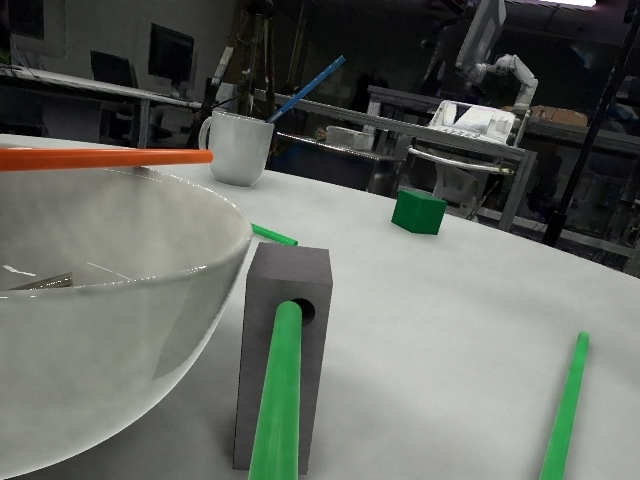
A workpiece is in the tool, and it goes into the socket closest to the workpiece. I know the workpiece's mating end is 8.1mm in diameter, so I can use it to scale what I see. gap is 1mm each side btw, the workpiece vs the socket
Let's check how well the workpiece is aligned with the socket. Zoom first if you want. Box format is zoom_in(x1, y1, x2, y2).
zoom_in(240, 280, 340, 380)
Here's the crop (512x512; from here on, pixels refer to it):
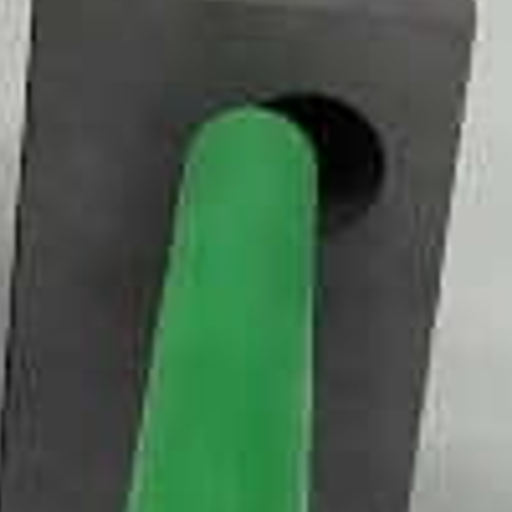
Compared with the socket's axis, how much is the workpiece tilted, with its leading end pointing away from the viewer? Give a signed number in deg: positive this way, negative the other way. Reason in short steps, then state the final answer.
If it were straight, the workpiece would be seen about 27° from end-on
It's seen about 24° from end-on
Its back end leans 27 - 24 = 3° toward the viewer, so its leading end points away from the viewer
Final answer: 3
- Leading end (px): (250, 168)
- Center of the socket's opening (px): (304, 167)
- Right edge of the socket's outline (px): (386, 173)
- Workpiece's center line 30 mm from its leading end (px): (227, 423)
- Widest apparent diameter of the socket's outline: 164 px
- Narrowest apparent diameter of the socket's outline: 148 px
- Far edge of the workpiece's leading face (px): (246, 228)
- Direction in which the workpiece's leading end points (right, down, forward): [-0.03, -0.25, 0.97]
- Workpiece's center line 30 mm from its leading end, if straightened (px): (222, 449)
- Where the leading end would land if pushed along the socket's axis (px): (251, 164)
